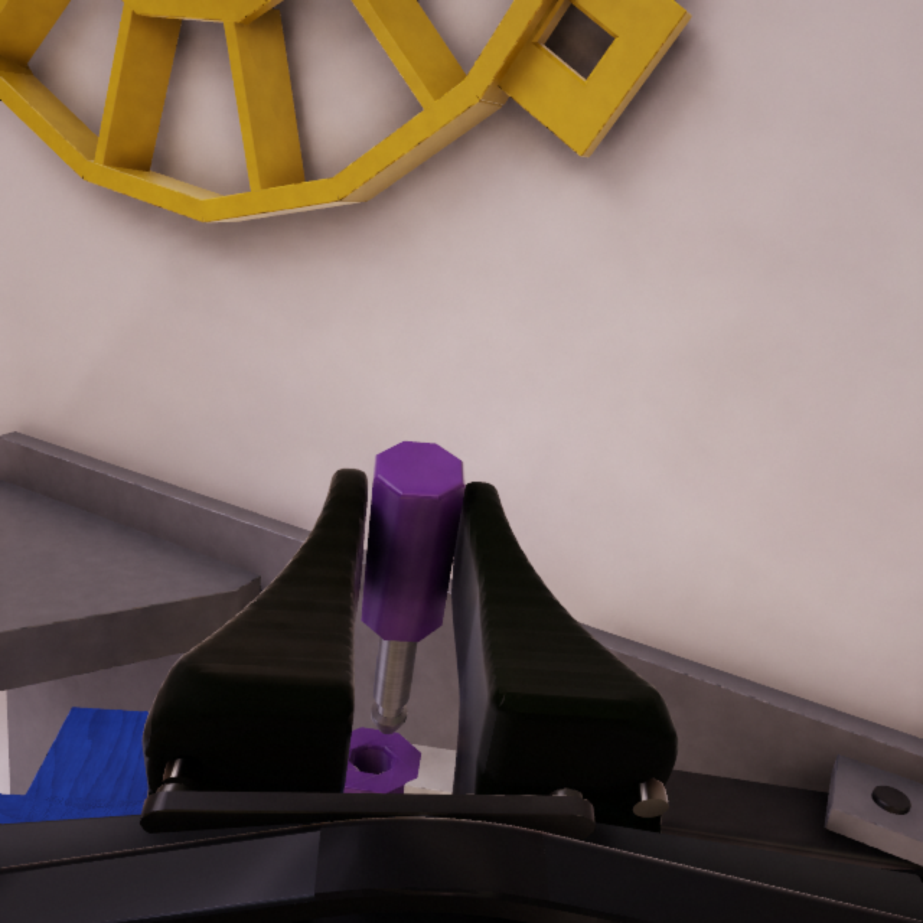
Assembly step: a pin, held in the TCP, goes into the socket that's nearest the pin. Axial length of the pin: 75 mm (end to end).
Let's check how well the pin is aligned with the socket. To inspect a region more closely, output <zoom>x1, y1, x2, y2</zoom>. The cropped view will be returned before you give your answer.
<zoom>290, 620, 490, 820</zoom>
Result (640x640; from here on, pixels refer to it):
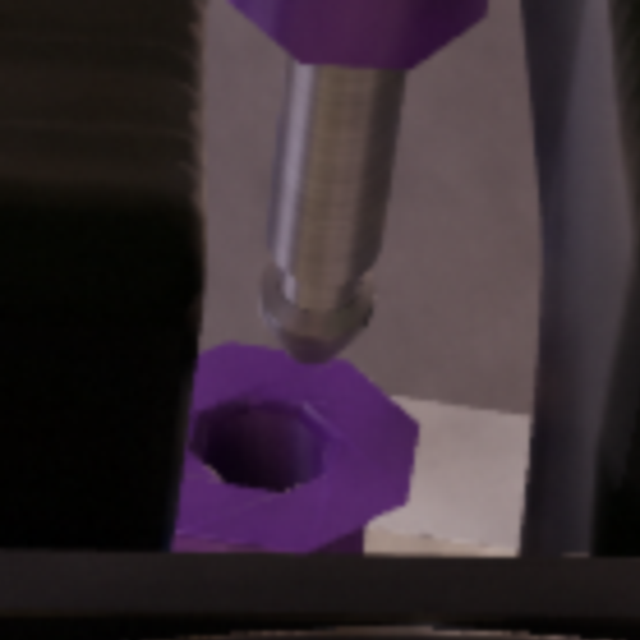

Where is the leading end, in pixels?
[311, 342]

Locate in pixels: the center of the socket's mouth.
[264, 443]

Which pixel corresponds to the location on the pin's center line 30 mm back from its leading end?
[347, 58]

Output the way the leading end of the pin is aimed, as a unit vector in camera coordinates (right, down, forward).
[-0.13, 0.78, 0.61]

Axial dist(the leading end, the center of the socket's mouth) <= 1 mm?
no

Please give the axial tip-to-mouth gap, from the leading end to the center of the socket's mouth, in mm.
8.3 mm

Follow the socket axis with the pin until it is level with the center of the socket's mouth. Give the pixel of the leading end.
[299, 441]

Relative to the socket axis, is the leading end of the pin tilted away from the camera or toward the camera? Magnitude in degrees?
away, 19 deg

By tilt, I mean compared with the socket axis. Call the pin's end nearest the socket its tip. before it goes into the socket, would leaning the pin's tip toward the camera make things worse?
no

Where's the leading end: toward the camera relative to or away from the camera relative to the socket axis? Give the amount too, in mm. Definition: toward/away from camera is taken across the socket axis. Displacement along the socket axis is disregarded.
away, 0.6 mm

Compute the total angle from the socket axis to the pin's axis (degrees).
19 deg
